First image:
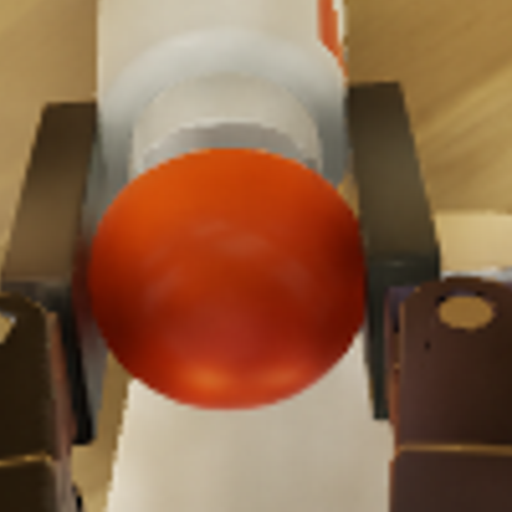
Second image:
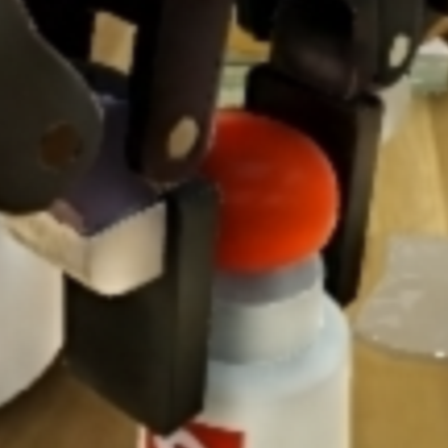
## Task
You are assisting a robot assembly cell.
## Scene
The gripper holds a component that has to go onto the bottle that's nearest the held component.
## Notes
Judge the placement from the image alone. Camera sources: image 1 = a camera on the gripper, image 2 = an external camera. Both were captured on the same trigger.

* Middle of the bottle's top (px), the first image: [227, 202]
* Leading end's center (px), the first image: [229, 264]
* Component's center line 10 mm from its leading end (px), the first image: [229, 321]
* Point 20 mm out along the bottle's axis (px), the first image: [230, 324]
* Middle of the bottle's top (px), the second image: [248, 260]
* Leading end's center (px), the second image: [231, 211]
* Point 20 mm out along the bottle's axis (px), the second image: [250, 135]
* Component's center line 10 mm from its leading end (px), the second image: [237, 150]
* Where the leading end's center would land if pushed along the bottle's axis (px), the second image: [231, 251]
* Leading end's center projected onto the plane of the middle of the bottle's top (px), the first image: [228, 226]
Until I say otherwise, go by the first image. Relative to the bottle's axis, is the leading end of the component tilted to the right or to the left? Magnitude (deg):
Right, 0.9°
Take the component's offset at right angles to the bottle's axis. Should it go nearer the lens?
Yes
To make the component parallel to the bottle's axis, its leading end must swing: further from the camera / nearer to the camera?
Nearer
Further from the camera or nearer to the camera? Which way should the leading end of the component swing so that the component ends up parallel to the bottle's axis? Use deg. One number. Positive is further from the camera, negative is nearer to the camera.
-4.5
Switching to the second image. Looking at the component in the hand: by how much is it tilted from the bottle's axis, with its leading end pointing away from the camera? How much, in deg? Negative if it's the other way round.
2.5
